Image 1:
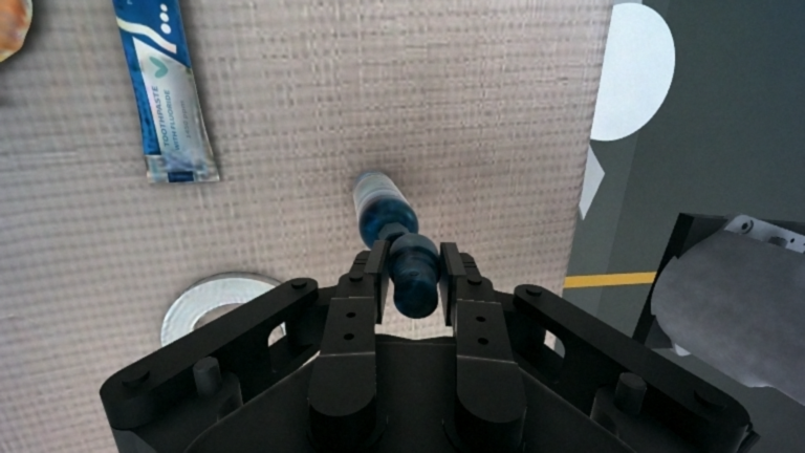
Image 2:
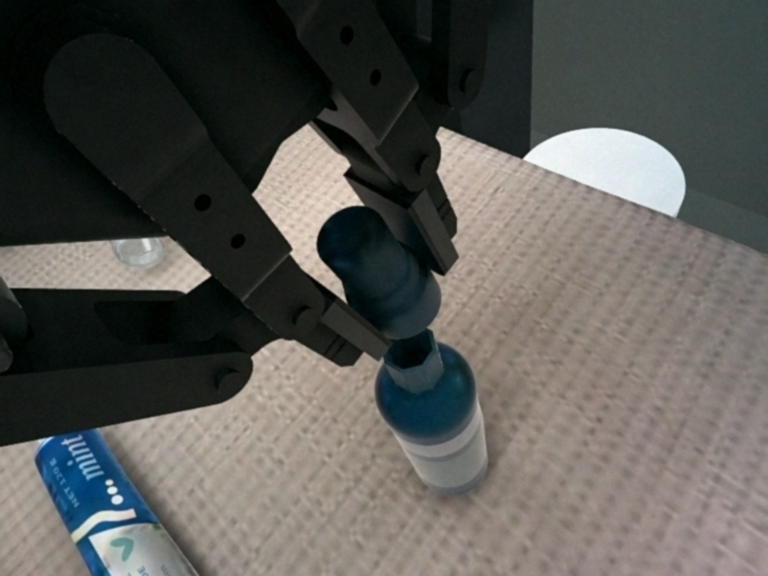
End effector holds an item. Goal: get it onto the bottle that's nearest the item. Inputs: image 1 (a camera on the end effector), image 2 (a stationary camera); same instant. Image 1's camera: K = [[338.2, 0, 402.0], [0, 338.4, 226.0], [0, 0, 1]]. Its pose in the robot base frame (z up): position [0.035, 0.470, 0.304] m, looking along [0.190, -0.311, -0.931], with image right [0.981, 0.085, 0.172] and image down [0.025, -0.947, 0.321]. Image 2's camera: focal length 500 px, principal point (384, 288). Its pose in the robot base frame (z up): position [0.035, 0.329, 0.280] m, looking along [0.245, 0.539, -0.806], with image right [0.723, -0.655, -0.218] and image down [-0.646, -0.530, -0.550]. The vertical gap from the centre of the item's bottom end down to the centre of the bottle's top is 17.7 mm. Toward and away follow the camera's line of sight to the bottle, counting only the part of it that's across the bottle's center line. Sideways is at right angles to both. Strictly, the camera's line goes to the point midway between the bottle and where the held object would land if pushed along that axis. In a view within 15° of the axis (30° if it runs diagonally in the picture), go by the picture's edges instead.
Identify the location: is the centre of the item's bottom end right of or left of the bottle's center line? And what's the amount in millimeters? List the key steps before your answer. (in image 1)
Leading end at (414, 255), bottle at (398, 247)
Gap along the axis ≈ 17.7 mm
Pushed straight on, it lands at (407, 242)
Its miss has a component of 10.9 px right
Scale that way ≈ 1.83 px/mm
Offset = 10.9 / 1.83 = 6.0 mm
Final answer: right, 6.0 mm
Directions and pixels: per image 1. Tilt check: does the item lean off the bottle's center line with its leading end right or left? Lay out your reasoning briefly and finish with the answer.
Leading end at (414, 255)
30 mm back along its center line: (413, 284)
If it were straight, that would be at (429, 284)
The difference has a component of 14.0 px left
At about 2.42 px/mm, that's 14.0 / 2.42 = 5.8 mm
Its tail end leans asin(5.8 / 30) = 11° that way, so its leading end points right
Final answer: right
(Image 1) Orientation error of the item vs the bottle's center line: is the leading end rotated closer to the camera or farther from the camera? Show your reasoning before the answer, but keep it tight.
Leading end at (414, 255)
30 mm back along its center line: (413, 284)
If it were straight, that would be at (429, 284)
The difference has a component of 5.8 px closer to the camera
At about 2.09 px/mm, that's 5.8 / 2.09 = 2.8 mm
Its tail end leans asin(2.8 / 30) = 5° that way, so its leading end points farther from the camera
Final answer: farther
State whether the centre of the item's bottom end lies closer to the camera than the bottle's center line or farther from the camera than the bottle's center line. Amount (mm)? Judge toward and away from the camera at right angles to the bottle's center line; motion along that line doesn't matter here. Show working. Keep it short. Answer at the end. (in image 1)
Image 1: leading end at (414, 255), bottle at (398, 247)
Image 2: leading end at (402, 303), bottle at (408, 346)
Let g be the gap along the axis, d the offset away from image 1's camera, and s the offset to the right in image 1
s ≈ 5.9 mm
In image 1 it looks 6.6 mm out along the axis: 0.41 g + 0.91 d - 0.04 s = 6.6
In image 2 it looks 13.0 mm out along the axis: 0.48 g - 0.53 d + 0.7 s = 13.0
Solving: g = 17.9 mm, d = -0.5 mm
Final answer: closer, 0.5 mm
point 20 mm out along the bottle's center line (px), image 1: (404, 263)
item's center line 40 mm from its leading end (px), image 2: (347, 240)
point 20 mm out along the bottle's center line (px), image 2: (396, 316)
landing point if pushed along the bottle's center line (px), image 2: (412, 330)
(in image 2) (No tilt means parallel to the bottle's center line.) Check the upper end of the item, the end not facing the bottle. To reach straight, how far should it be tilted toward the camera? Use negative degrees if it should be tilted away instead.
-6°
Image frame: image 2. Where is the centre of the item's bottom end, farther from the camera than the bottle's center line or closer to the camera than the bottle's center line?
farther
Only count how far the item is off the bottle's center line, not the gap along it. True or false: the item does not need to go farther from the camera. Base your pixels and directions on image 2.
True
